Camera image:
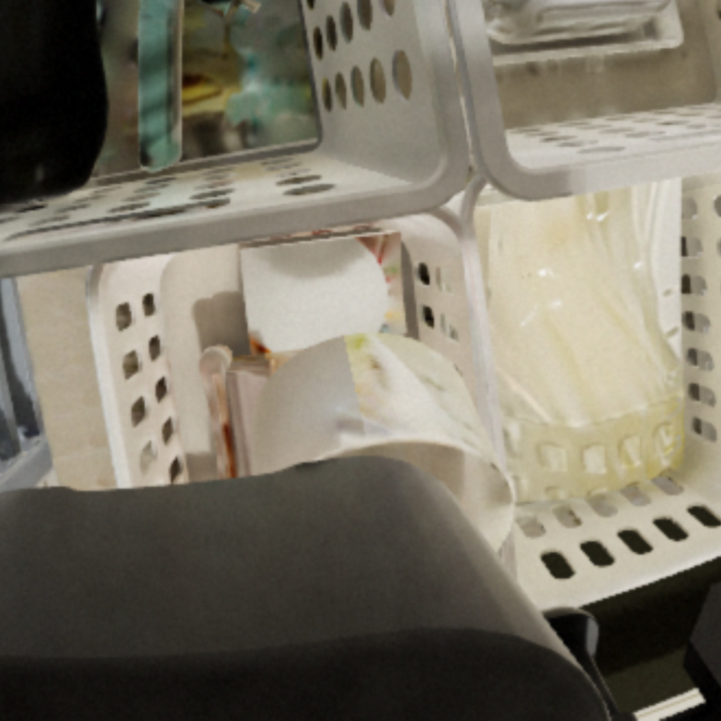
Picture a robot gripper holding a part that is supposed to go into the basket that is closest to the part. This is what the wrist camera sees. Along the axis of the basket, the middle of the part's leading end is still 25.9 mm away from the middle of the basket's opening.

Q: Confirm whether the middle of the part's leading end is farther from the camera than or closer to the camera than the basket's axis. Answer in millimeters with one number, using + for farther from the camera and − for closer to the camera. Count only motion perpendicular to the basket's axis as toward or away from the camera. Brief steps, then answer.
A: Leading end at x=361, y=425, basket at x=305, y=468
Gap along the axis ≈ 25.9 mm
Pushed straight in, it lands at x=353, y=401
Its miss has a component of 58.4 px closer to the camera
Scale that way ≈ 3.02 px/mm
Offset = 58.4 / 3.02 = 19.3 mm
Answer: -19.3

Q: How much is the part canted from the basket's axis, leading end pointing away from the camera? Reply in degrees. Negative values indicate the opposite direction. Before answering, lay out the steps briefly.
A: Leading end at x=361, y=425
10 mm back along its center line: x=366, y=448
If it were straight, that would be at x=365, y=435
The difference has a component of 13.9 px farther from the camera
At about 3.58 px/mm, that's 13.9 / 3.58 = 3.9 mm
Its rear end leans asin(3.9 / 10) = 23° that way, so its leading end points closer to the camera
Answer: -23
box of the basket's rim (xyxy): [90, 204, 495, 674]
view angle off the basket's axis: 20°
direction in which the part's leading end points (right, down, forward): [-0.12, -0.35, 0.93]
